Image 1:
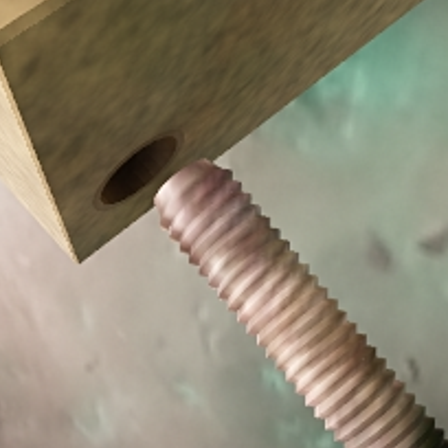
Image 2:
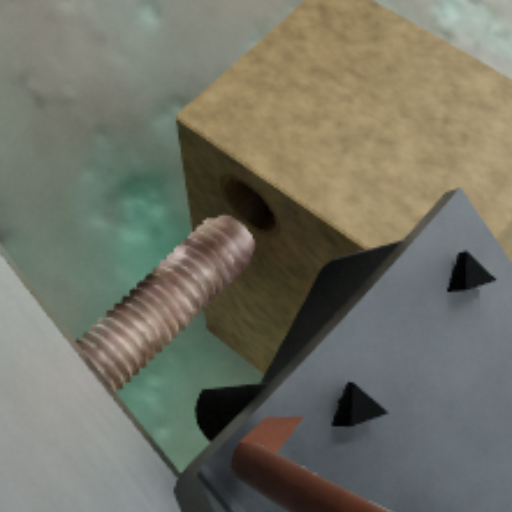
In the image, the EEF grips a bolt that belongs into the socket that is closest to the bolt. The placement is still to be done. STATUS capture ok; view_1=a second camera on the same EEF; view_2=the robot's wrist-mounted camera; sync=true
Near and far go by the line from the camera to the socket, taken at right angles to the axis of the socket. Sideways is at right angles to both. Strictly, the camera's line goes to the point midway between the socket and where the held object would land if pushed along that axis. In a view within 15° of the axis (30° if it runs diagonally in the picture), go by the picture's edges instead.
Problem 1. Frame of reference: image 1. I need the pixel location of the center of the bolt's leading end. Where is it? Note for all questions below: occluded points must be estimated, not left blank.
(182, 182)
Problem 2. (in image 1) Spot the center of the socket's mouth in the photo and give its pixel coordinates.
(139, 171)
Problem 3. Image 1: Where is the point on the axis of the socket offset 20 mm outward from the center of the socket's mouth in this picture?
(243, 287)
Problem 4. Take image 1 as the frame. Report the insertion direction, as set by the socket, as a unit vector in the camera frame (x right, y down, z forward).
[-0.67, -0.75, -0.02]
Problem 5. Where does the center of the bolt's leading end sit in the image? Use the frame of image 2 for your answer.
(236, 233)
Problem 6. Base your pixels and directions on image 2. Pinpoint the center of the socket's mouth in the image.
(249, 205)
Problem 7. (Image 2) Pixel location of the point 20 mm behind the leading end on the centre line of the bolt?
(162, 304)
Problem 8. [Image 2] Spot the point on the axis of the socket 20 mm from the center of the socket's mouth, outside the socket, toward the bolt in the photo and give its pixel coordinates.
(174, 277)
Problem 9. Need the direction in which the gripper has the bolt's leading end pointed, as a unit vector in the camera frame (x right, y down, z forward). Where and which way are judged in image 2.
[0.70, -0.57, 0.43]
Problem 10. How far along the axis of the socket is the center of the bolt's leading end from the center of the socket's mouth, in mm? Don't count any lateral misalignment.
4.7 mm
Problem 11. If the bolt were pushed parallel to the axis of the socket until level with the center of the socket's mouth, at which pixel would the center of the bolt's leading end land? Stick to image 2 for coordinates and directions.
(253, 216)
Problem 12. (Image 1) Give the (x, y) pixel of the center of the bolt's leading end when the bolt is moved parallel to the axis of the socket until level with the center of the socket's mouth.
(157, 155)
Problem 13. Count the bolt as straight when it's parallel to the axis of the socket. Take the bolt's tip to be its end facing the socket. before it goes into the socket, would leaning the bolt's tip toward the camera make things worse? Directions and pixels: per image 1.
no
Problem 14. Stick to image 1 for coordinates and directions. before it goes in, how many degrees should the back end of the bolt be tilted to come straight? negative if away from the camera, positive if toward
-2.0°
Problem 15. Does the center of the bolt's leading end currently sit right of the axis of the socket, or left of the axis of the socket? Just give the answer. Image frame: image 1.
right
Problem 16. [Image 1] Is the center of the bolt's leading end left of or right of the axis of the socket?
right
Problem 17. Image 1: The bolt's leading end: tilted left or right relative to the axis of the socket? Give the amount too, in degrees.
2.5° right
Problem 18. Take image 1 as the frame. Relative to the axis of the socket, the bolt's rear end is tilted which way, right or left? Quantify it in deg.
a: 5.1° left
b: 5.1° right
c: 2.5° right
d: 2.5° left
d
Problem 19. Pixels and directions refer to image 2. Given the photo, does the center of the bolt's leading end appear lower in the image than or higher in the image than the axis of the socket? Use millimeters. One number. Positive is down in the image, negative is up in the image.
2.0
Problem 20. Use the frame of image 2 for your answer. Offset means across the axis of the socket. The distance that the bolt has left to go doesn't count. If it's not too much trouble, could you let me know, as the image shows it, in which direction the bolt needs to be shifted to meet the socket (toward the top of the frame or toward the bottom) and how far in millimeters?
Toward the top of the frame, 2.0 mm
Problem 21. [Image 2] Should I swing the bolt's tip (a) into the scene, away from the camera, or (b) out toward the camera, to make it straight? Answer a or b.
b
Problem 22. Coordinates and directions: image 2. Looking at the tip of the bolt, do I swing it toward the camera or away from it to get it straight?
Toward
